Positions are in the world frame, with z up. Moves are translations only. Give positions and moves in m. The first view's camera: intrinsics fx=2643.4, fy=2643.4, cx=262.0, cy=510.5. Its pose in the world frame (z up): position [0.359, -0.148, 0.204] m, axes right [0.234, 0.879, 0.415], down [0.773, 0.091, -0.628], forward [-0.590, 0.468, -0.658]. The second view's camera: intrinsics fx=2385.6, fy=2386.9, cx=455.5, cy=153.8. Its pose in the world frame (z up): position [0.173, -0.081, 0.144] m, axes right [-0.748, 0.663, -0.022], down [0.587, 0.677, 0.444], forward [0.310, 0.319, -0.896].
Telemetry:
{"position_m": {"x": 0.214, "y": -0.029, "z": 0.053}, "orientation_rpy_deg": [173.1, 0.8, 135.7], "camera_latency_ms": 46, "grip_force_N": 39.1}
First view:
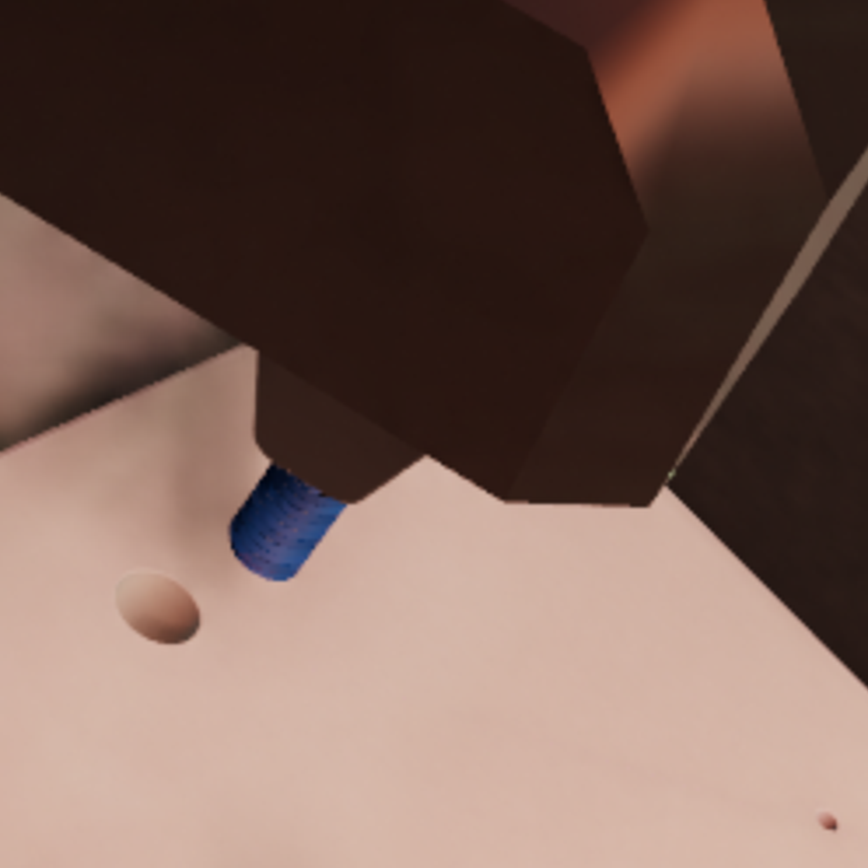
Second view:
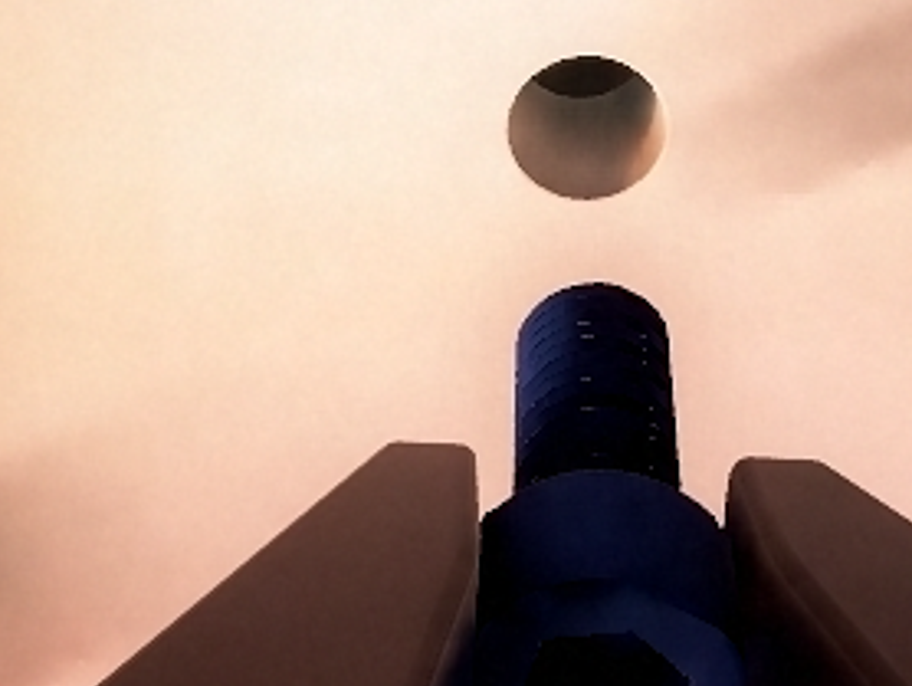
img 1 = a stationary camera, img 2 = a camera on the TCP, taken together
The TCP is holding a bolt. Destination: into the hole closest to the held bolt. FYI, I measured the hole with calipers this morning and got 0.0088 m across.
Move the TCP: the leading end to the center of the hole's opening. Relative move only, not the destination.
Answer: {"x": -0.004, "y": -0.004, "z": -0.015}
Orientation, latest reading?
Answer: [173.1, 0.8, 135.7]
